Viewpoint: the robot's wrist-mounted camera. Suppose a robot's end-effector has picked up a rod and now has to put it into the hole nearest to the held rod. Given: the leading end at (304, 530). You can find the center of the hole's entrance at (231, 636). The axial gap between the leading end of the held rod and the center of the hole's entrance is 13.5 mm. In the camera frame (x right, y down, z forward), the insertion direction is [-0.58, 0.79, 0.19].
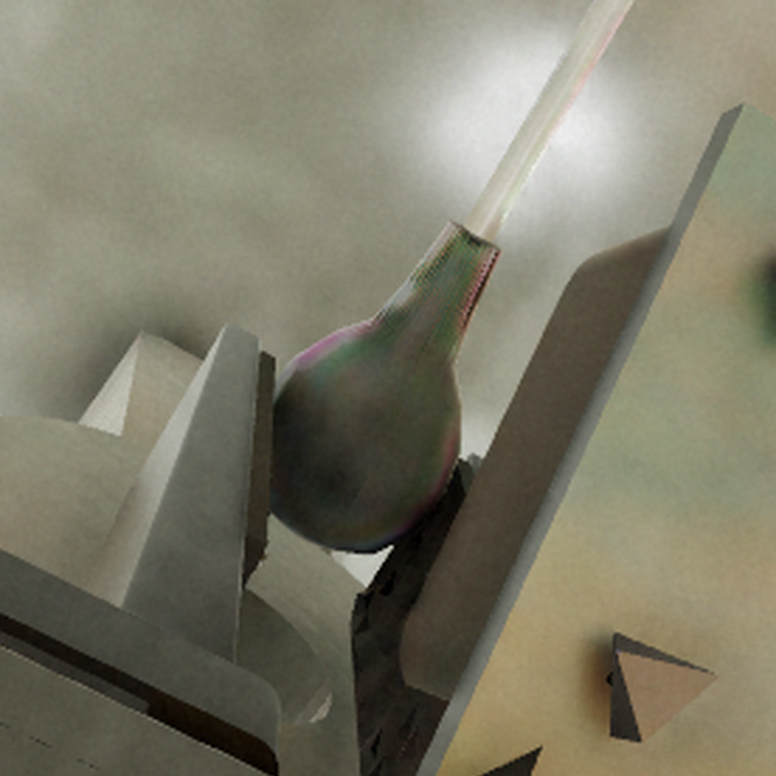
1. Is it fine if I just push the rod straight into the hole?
Not yet. Tilt the rod's tail end 6° to the right and 2° nearer to the camera, pivoting on its leading end. Shift the rod 1.7 mm nearer to the camera. Then push it straight in.
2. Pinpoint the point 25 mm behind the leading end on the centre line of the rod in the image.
(425, 323)
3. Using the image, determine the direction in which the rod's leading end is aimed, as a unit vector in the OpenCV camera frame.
[-0.50, 0.85, 0.15]
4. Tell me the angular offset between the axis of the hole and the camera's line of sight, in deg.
65°
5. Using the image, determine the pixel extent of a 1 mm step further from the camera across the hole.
4.2
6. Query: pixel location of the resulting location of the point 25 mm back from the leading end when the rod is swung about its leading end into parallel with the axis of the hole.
(445, 339)
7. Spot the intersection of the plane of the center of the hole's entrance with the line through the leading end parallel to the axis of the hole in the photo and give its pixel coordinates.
(231, 628)
